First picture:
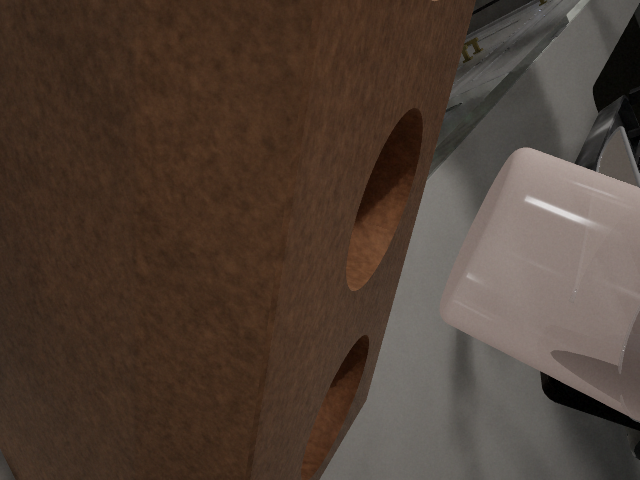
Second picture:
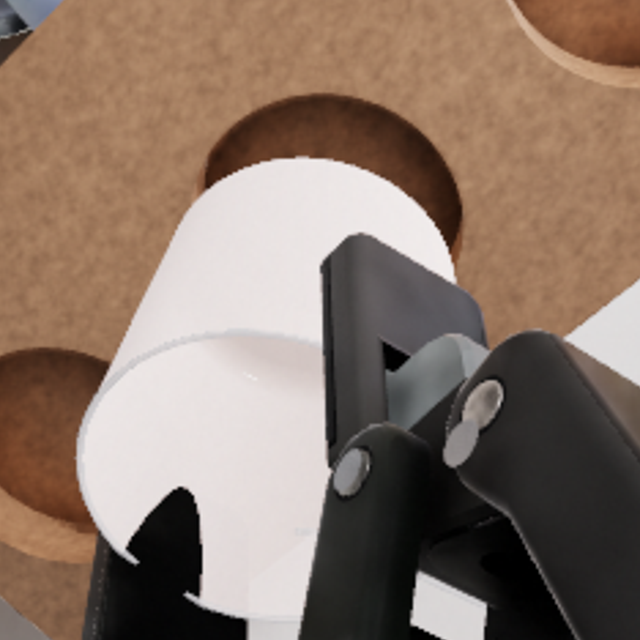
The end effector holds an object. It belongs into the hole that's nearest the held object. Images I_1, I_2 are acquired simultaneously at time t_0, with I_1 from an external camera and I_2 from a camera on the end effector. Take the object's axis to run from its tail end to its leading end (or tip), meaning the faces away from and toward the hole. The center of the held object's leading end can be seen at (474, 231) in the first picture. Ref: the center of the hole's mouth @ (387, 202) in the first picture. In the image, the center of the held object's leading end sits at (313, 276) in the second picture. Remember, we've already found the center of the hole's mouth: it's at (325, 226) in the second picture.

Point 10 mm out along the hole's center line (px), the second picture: (320, 248)
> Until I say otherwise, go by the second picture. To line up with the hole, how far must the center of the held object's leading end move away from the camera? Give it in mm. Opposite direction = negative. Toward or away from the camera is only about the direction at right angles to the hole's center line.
0.4
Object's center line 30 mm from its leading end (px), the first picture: (600, 286)
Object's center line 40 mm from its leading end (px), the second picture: (274, 446)
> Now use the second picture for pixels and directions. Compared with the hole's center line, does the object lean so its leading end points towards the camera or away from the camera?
Towards
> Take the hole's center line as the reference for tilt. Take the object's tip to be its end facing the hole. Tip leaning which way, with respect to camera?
Toward the camera.
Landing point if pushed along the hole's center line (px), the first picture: (387, 201)
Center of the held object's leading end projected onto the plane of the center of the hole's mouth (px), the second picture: (325, 223)
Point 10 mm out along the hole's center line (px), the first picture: (425, 215)
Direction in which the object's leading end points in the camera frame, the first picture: [-0.90, -0.41, 0.15]
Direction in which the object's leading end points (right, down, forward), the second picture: [0.12, -0.53, 0.84]
